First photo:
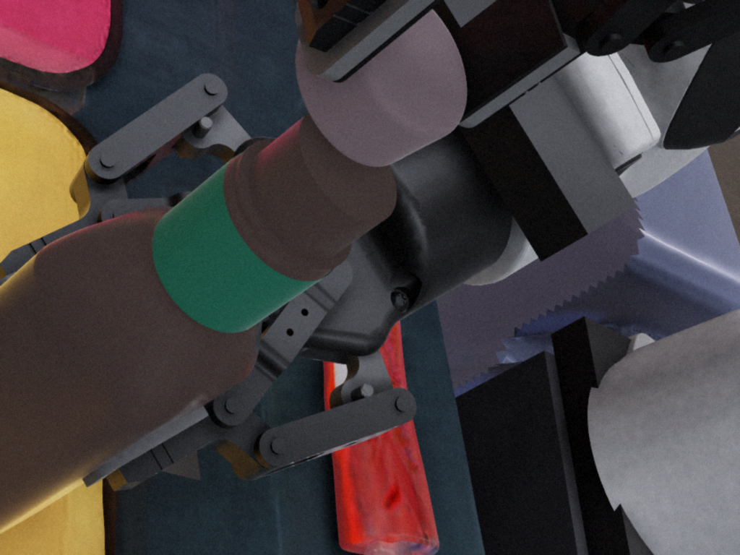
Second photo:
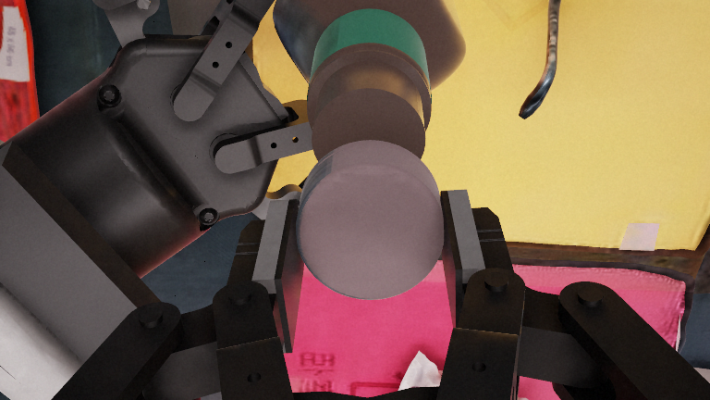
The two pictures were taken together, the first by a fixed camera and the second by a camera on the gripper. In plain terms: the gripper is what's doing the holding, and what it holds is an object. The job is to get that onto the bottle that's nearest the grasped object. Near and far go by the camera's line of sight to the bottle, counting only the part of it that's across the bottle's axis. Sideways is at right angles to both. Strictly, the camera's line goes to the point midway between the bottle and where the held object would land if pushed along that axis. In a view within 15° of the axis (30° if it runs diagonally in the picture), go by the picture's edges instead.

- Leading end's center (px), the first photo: (355, 91)
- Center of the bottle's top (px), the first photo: (350, 164)
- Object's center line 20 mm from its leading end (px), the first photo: (414, 58)
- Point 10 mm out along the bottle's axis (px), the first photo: (378, 142)
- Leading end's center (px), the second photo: (370, 206)
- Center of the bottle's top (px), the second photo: (368, 141)
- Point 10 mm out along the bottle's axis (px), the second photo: (368, 158)
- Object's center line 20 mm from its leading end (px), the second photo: (370, 236)
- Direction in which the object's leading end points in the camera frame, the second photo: [0.02, -0.37, 0.93]
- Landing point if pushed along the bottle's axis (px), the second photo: (370, 193)
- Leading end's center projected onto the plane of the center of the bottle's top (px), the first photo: (336, 106)
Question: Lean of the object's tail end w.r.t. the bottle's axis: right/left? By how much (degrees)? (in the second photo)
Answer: Left, 0.4 deg
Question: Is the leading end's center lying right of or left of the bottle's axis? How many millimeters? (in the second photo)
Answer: Right, 0.4 mm
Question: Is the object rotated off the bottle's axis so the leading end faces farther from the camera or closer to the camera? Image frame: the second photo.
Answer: Farther
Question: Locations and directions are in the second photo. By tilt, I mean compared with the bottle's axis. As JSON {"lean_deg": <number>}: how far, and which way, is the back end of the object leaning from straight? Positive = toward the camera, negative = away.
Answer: {"lean_deg": 10.2}
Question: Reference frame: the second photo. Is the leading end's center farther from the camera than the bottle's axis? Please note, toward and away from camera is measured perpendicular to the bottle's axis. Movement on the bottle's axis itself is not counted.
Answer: Yes
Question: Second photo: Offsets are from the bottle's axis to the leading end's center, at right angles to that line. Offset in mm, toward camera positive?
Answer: -17.0 mm
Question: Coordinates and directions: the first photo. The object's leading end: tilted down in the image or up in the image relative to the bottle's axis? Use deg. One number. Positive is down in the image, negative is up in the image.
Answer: -7.9
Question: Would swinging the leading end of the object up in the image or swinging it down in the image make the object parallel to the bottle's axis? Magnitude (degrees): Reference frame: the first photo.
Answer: Down, 7.9 deg
